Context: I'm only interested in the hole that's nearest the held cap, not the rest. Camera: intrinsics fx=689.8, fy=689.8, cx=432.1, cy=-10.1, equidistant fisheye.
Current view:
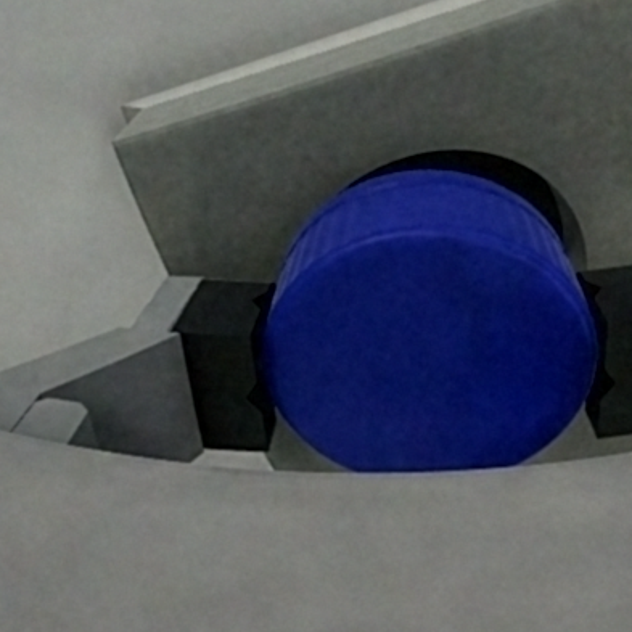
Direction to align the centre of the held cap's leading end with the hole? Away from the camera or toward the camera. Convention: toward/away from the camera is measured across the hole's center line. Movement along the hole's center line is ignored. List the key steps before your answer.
Leading end at (426, 302), hole at (444, 290)
Gap along the axis ≈ 6.2 mm
Pushed straight in, it lands at (419, 281)
Its miss has a component of 16.8 px toward the camera
Scale that way ≈ 5.71 px/mm
Offset = 16.8 / 5.71 = 2.9 mm
So: away
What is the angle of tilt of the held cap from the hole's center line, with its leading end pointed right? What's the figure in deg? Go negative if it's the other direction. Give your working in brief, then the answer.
Leading end at (426, 302)
10 mm back along its center line: (428, 341)
If it were straight, that would be at (439, 340)
The difference has a component of 11.2 px left
At about 7.96 px/mm, that's 11.2 / 7.96 = 1.4 mm
Its rear end leans asin(1.4 / 10) = 8° that way, so its leading end points right
So: 8
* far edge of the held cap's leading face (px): (467, 406)
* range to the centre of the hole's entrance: 10.5 cm
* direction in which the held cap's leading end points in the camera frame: [-0.03, -0.08, 1.00]
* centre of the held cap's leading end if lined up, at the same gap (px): (453, 311)
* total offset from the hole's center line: 4.2 mm
